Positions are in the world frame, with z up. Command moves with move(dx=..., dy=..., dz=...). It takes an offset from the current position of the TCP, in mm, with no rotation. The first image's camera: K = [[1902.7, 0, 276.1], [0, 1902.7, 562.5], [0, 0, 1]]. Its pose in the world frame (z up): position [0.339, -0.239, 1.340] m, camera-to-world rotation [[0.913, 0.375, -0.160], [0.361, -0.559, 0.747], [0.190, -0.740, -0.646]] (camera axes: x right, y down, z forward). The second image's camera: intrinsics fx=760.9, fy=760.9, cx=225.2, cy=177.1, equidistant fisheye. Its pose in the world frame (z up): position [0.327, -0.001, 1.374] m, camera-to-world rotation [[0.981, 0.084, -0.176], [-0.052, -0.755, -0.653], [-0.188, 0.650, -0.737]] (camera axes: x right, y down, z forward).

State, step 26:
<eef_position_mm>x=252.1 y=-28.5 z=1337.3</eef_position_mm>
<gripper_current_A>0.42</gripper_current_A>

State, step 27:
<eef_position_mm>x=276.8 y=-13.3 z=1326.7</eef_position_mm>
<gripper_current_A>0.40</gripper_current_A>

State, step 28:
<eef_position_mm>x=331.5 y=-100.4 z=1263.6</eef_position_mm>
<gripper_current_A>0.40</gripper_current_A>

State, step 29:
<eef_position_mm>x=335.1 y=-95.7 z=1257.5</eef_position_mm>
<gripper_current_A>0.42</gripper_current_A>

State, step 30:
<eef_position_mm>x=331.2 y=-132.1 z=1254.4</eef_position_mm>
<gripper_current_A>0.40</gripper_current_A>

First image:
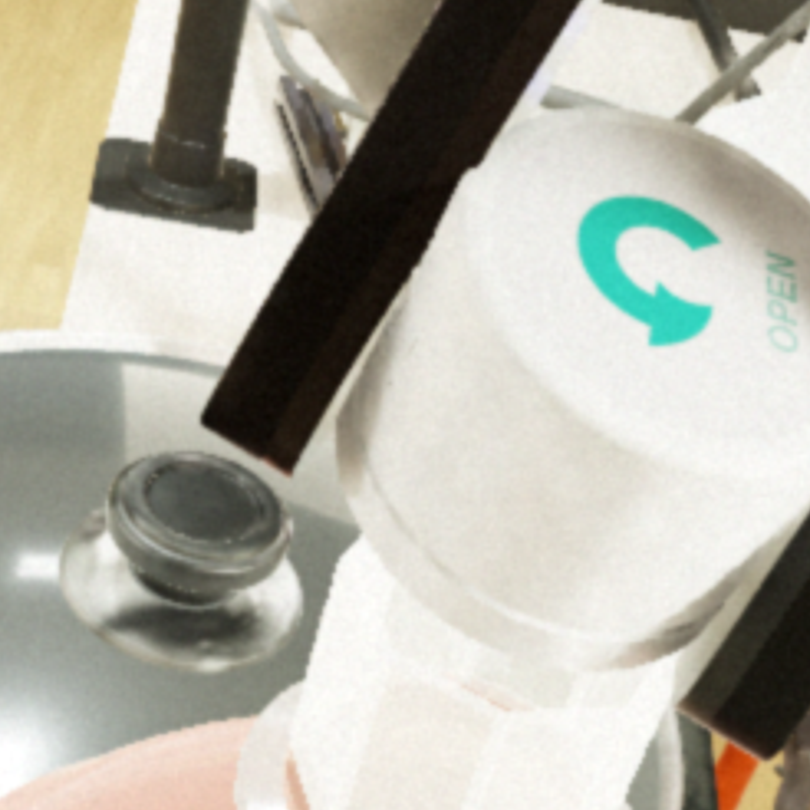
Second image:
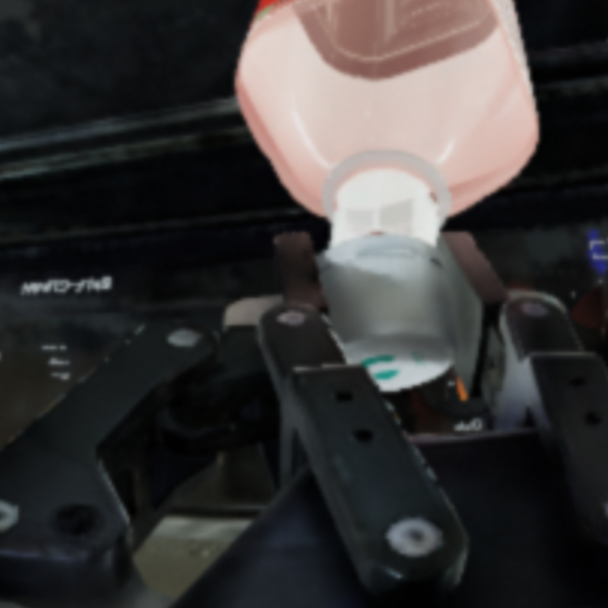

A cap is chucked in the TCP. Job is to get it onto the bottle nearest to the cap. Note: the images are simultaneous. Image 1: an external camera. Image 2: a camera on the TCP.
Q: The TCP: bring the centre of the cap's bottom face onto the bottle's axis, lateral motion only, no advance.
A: move(dx=1.5, dy=-5.4, dz=0.0)
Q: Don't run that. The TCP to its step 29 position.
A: move(dx=3.9, dy=36.4, dz=3.1)
